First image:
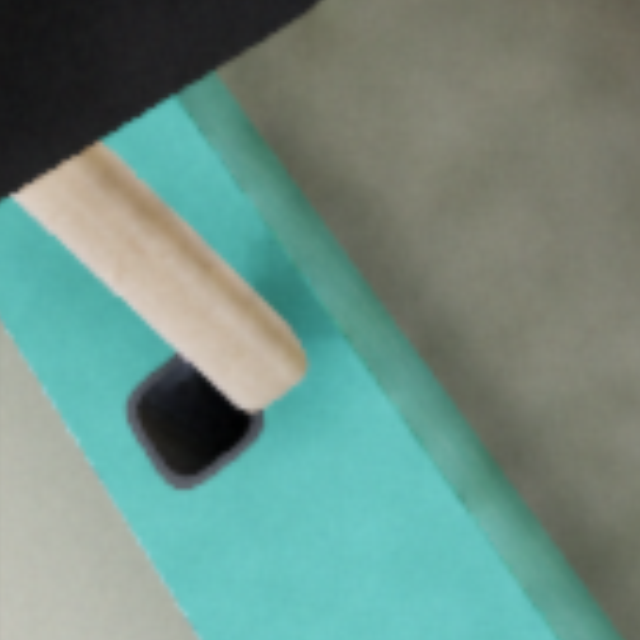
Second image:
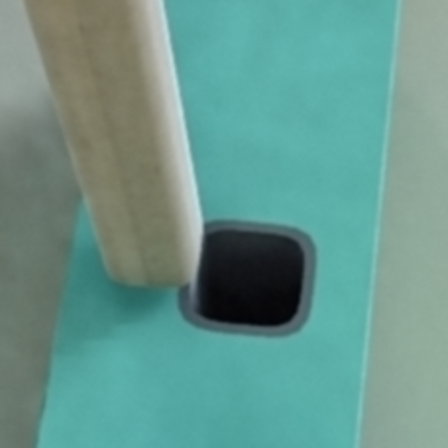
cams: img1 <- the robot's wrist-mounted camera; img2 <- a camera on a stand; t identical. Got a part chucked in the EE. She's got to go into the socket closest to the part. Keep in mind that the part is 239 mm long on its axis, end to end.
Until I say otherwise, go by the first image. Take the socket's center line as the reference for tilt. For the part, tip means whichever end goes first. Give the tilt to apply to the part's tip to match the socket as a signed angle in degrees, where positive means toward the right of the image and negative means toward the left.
-4°

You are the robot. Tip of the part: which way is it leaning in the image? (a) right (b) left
a

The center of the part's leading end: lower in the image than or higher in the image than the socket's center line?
Higher

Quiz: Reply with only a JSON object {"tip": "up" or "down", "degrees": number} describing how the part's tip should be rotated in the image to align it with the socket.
{"tip": "up", "degrees": 9}

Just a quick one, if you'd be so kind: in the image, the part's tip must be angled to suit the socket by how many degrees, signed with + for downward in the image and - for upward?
-9°
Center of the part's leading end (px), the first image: (263,364)
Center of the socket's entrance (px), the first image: (193,414)
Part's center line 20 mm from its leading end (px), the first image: (172,279)
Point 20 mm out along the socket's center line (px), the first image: (114,363)
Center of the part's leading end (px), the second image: (154,246)
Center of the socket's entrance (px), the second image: (247,277)
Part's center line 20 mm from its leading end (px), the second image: (133,154)
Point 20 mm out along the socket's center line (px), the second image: (248,154)
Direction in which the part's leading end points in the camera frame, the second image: [0.05, 0.32, 0.95]
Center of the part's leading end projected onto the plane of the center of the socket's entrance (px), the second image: (155,257)
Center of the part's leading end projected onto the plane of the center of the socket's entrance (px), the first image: (270,369)

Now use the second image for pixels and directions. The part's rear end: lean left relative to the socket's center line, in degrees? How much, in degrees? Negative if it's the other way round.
3

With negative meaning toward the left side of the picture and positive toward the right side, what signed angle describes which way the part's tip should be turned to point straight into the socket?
-3°
